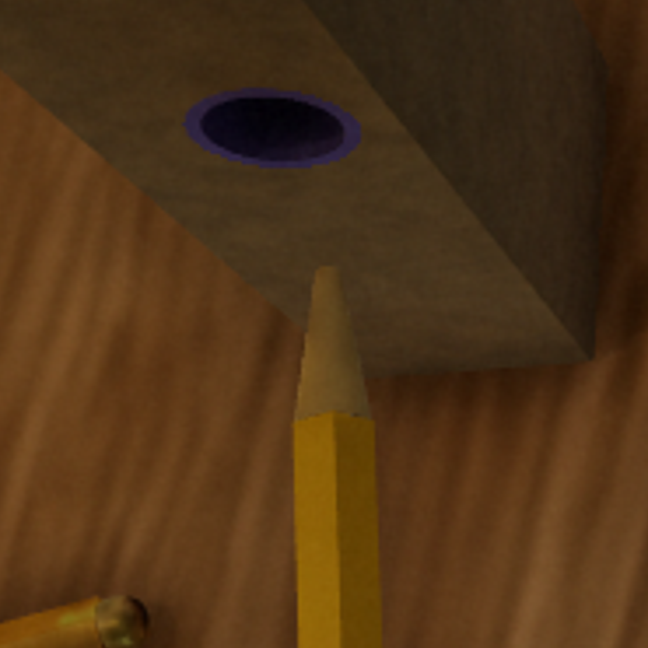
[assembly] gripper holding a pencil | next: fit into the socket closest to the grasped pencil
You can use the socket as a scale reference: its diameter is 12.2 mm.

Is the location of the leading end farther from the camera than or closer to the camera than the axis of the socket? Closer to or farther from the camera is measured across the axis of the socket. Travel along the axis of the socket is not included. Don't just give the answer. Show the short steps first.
Leading end at (328, 271), socket at (272, 130)
Gap along the axis ≈ 11.5 mm
Pushed straight in, it lands at (336, 140)
Its miss has a component of 5.2 px farther from the camera
Scale that way ≈ 5.17 px/mm
Offset = 5.2 / 5.17 = 1.0 mm
Answer: farther

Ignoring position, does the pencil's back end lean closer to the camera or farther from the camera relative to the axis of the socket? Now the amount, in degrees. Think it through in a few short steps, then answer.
If it were straight, the pencil would be seen about 69° from end-on
It's seen about 60° from end-on
Its back end leans 69 - 60 = 9° closer to the camera, so its leading end points farther from the camera
Answer: 9° closer

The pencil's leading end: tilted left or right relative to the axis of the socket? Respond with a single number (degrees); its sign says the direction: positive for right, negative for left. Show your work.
Leading end at (328, 271)
20 mm back along its center line: (335, 491)
If it were straight, that would be at (314, 503)
The difference has a component of 19.4 px right
At about 12.06 px/mm, that's 19.4 / 12.06 = 1.6 mm
Its back end leans asin(1.6 / 20) = 5° that way, so its leading end points left
Answer: -5

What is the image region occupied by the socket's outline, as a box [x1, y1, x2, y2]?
[200, 96, 345, 161]

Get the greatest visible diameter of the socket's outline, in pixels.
146

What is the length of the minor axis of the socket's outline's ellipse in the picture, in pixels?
64

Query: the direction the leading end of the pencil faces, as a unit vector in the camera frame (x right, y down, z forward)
[-0.03, -0.97, 0.24]

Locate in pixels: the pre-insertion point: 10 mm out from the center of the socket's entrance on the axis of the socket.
(265, 244)

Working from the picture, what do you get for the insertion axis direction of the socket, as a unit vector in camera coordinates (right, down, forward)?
[0.06, -0.99, 0.09]

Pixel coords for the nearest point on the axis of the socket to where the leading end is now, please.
(264, 262)
